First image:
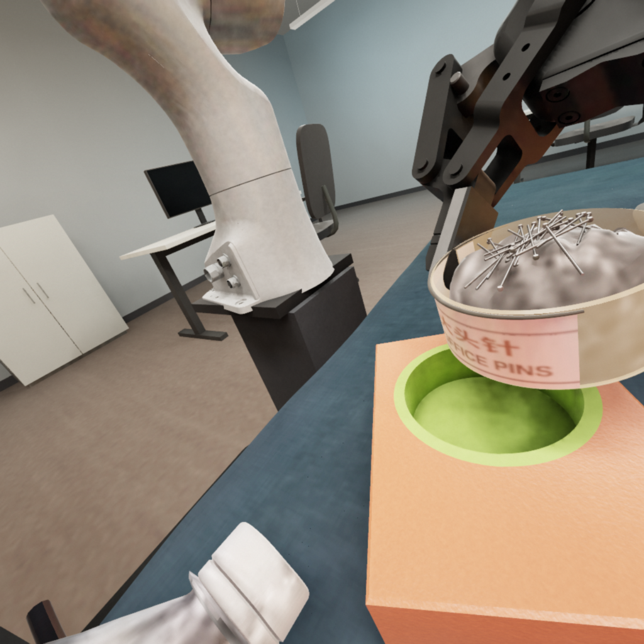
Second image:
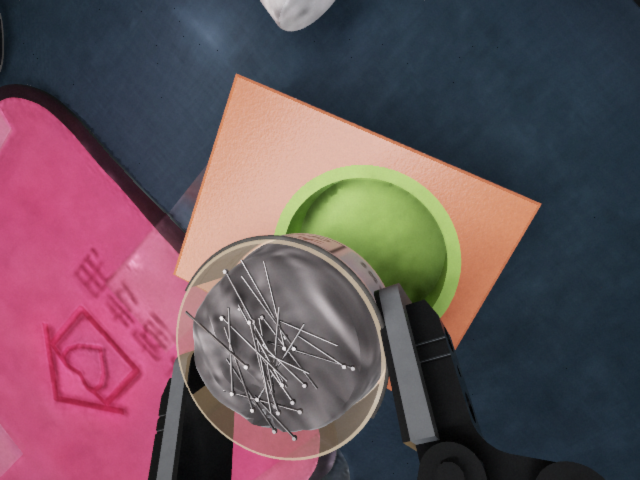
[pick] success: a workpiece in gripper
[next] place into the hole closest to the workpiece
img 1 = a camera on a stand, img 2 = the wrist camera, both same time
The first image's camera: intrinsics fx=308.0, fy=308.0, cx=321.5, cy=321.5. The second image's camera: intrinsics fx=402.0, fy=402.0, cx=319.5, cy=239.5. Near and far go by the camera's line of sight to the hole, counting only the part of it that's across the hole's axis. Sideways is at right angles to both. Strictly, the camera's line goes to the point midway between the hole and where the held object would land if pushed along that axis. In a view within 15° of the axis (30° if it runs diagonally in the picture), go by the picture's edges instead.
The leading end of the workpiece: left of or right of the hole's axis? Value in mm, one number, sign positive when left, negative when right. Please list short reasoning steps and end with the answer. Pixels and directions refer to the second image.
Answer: Leading end at (303, 324), hole at (360, 261)
Gap along the axis ≈ 30.3 mm
Pushed straight in, it lands at (327, 293)
Its miss has a component of 33.4 px left
Scale that way ≈ 2.59 px/mm
Offset = 33.4 / 2.59 = 12.9 mm
So: 12.9
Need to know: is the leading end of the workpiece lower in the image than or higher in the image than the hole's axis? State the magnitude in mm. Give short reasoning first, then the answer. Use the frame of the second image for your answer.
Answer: Leading end at (303, 324), hole at (360, 261)
Gap along the axis ≈ 30.3 mm
Pushed straight in, it lands at (327, 293)
Its miss has a component of 34.8 px down in the image
Scale that way ≈ 2.52 px/mm
Offset = 34.8 / 2.52 = 13.8 mm
So: 13.8 mm lower
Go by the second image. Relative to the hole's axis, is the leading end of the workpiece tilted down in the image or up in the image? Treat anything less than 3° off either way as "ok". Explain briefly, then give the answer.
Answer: Leading end at (303, 324)
30 mm back along its center line: (263, 358)
If it were straight, that would be at (266, 373)
The difference has a component of 13.7 px up in the image
At about 3.72 px/mm, that's 13.7 / 3.72 = 3.7 mm
Its tail end leans asin(3.7 / 30) = 7° that way, so its leading end points down in the image
So: down
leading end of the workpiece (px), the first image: (542, 322)
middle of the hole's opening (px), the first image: (483, 387)
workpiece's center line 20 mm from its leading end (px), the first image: (536, 268)
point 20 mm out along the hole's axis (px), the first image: (479, 346)
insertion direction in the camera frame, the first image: [0.30, 0.85, 0.43]
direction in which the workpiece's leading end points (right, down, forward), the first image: [0.40, 0.80, 0.45]
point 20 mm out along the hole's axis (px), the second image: (350, 276)
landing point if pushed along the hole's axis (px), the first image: (541, 394)
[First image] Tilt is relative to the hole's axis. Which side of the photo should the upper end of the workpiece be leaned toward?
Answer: The right.
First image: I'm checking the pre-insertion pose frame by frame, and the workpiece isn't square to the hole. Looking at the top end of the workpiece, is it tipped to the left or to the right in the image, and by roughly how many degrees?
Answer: To the left, about 5°
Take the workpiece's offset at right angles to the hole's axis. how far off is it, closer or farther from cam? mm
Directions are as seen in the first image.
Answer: closer, 1.4 mm
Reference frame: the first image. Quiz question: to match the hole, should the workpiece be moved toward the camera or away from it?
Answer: Away from it
